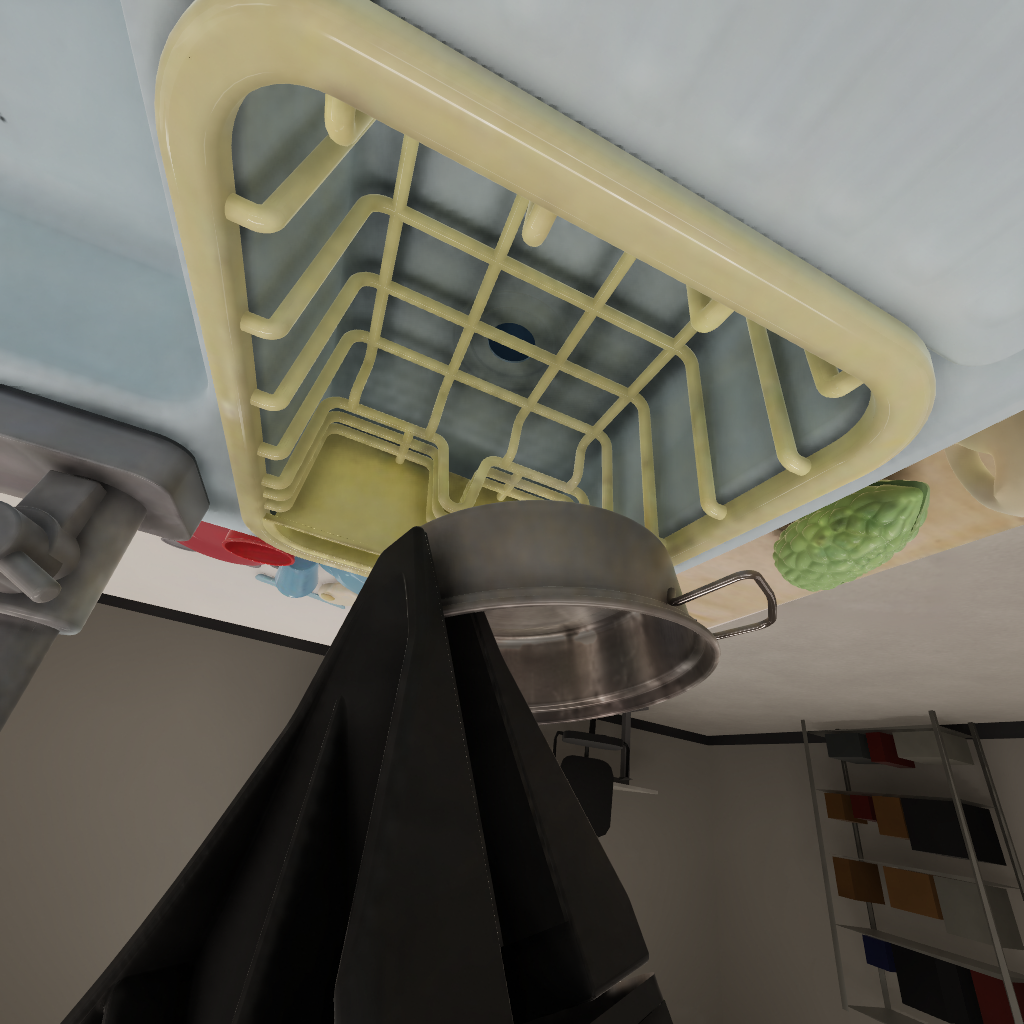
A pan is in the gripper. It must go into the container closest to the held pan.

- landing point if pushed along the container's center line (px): (530, 539)
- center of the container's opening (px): (470, 504)
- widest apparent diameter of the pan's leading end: 286 px
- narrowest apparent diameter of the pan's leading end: 140 px
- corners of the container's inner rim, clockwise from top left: (189, 9), (929, 417), (538, 623), (263, 543)
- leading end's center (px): (523, 582)
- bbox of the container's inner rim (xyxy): [189, 9, 929, 623]
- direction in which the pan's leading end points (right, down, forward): [-0.04, -0.80, 0.60]

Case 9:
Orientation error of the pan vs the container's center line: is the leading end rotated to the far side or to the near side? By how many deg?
far side, 7°

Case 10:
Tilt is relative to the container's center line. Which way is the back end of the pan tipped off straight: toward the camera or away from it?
The back end is tipped toward the camera.

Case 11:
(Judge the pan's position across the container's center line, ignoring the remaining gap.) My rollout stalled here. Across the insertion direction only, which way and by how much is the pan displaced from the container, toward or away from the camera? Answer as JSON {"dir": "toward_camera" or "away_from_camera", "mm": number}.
{"dir": "away_from_camera", "mm": 15.5}

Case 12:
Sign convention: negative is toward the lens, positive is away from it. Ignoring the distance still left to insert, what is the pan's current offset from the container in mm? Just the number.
15.5
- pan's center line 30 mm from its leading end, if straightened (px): (508, 681)

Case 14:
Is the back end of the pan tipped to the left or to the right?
right

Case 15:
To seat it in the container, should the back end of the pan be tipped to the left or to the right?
left
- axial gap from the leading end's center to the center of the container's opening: 15.3 mm
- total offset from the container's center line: 25.6 mm
